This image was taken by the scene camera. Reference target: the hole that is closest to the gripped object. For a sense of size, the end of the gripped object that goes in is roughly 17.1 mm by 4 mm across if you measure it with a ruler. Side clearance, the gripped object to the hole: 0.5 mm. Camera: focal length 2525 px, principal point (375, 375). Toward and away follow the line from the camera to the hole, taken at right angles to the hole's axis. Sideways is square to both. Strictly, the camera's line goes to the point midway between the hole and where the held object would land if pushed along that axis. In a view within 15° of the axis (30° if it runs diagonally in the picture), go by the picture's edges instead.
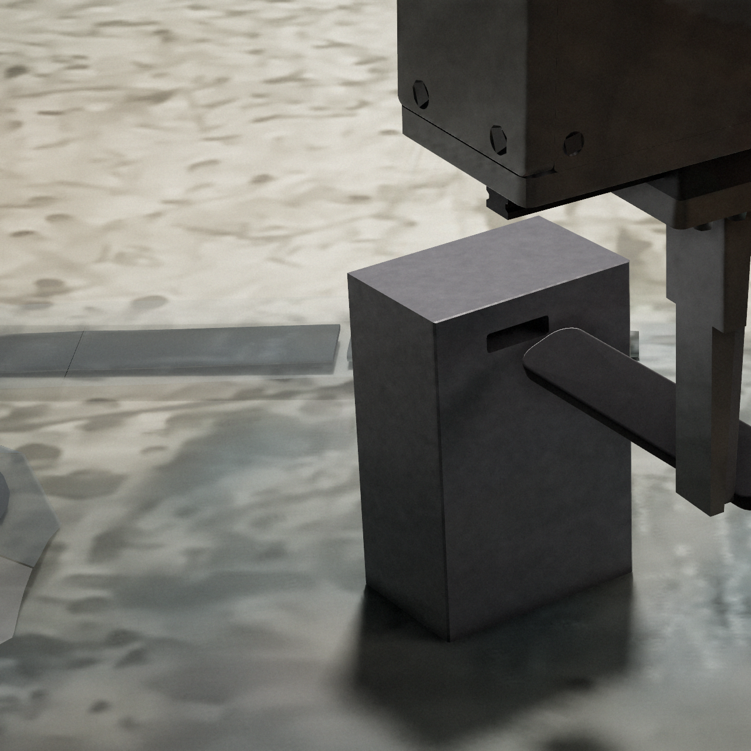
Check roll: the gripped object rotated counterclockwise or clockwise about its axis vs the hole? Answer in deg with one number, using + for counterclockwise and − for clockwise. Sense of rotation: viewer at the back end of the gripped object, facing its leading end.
19
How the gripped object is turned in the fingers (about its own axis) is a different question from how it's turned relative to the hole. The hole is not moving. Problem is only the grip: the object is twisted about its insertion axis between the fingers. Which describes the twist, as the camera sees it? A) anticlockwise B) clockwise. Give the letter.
A
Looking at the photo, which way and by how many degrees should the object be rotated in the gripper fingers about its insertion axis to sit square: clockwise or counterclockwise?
clockwise, 20°
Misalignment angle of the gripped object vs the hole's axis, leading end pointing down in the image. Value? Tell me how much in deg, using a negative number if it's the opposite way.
-1
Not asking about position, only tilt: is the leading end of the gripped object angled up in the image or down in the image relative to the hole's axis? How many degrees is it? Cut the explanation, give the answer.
up, 1°
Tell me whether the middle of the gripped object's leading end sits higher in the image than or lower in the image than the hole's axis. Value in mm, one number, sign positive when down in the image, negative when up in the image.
-0.2
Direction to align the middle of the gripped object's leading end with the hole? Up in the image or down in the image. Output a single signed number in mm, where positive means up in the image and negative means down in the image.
-0.2
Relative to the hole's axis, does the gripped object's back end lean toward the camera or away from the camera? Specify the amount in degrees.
toward, 1°
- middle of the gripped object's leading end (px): (542, 346)
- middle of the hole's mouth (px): (518, 334)
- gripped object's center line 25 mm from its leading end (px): (604, 383)
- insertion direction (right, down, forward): [-0.54, -0.34, 0.77]
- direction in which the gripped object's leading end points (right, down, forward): [-0.52, -0.35, 0.78]
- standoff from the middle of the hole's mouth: 9.7 mm
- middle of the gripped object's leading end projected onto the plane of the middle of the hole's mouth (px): (517, 332)
